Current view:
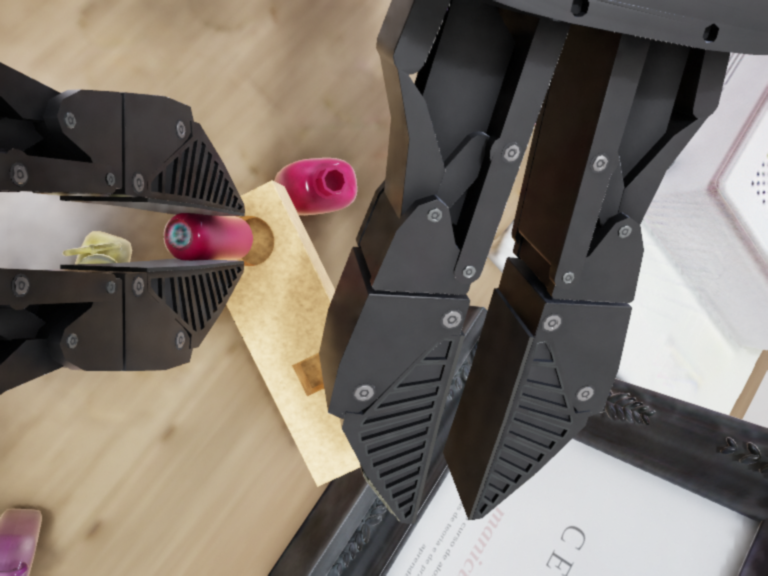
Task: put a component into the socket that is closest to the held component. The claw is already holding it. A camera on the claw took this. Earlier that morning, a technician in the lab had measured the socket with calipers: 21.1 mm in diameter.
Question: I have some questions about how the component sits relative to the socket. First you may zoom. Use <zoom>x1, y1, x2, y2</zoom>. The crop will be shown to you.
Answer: <zoom>170, 150, 330, 310</zoom>
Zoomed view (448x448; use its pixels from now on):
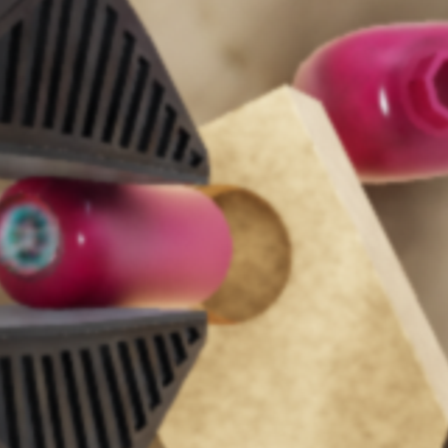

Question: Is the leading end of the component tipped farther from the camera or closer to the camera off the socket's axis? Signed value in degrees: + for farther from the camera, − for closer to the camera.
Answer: -12.7

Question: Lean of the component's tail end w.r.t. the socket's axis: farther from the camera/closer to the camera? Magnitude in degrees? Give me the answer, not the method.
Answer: 12.7° farther

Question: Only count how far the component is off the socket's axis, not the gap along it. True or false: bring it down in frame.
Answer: True

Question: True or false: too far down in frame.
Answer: False

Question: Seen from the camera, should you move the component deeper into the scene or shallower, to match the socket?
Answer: Shallower

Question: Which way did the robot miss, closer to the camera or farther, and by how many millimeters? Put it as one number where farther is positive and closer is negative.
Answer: +5.0 mm

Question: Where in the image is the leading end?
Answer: (178, 247)

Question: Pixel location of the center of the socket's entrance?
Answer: (222, 255)

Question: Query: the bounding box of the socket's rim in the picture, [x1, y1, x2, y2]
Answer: [152, 184, 292, 325]

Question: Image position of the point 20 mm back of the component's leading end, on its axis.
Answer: (102, 244)

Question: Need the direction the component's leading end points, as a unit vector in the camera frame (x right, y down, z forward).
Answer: [0.25, -0.07, 0.97]

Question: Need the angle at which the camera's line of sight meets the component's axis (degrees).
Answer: 29.6

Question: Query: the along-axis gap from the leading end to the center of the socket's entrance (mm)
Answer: 5.4

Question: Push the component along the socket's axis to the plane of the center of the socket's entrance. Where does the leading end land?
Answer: (189, 247)

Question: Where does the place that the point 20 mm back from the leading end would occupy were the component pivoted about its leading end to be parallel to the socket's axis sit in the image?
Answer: (133, 245)

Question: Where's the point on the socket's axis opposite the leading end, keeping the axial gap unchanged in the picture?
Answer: (212, 254)
